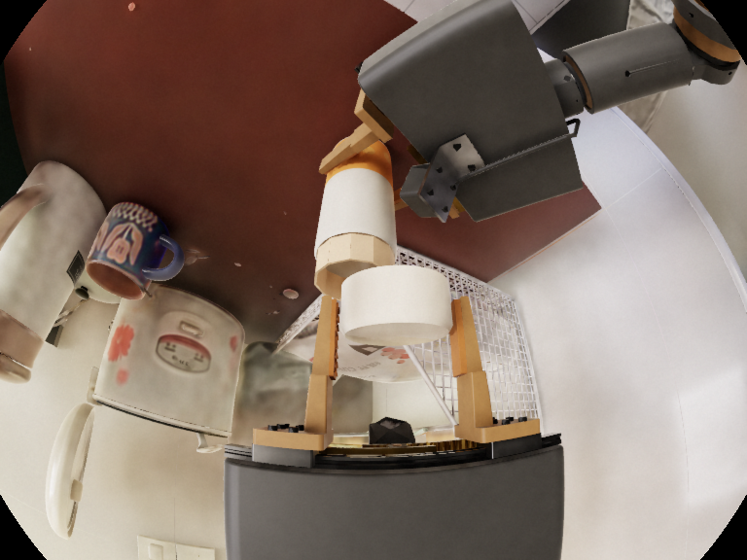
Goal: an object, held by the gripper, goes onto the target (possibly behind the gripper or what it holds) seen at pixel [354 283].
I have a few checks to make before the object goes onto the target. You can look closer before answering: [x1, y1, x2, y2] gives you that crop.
[270, 90, 530, 350]
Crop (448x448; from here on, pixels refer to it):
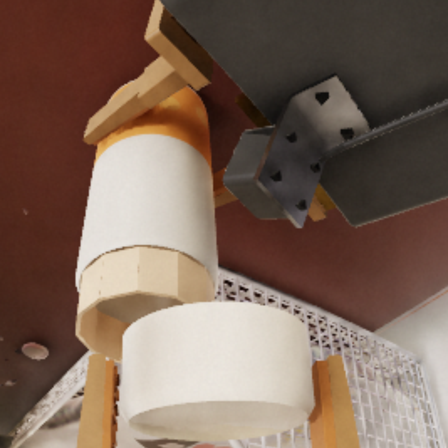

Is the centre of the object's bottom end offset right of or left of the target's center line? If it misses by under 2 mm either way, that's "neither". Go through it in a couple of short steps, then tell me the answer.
Leading end at (215,342), target at (144,333)
Gap along the axis ≈ 17.7 mm
Pushed straight on, it lands at (213,291)
Its miss has a component of 68.0 px right
Scale that way ≈ 3.17 px/mm
Offset = 68.0 / 3.17 = 21.5 mm
Answer: right

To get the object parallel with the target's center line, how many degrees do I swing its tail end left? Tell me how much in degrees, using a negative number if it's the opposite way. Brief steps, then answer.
Leading end at (215,342)
20 mm back along its center line: (217,412)
If it were straight, that would be at (217,408)
The difference has a component of 0.8 px right
At about 3.8 px/mm, that's 0.8 / 3.8 = 0.2 mm
Its tail end leans asin(0.2 / 20) = 1° that way, so its leading end points left
Answer: 1

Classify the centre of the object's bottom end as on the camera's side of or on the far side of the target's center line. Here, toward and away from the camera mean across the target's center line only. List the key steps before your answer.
Leading end at (215,342), target at (144,333)
Gap along the axis ≈ 17.7 mm
Pushed straight on, it lands at (213,291)
Its miss has a component of 42.2 px towards the camera
Scale that way ≈ 1.77 px/mm
Offset = 42.2 / 1.77 = 23.8 mm
Answer: camera's side

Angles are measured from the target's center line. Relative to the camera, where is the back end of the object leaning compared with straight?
Away from the camera

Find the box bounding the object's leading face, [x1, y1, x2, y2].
[123, 301, 307, 371]

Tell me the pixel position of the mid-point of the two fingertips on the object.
(216,367)

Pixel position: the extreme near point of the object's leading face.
(223,301)

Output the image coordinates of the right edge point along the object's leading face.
(305,341)

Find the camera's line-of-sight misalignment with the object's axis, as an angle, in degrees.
68°

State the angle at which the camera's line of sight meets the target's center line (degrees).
58°

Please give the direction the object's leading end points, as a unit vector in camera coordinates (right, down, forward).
[-0.01, -0.92, 0.40]
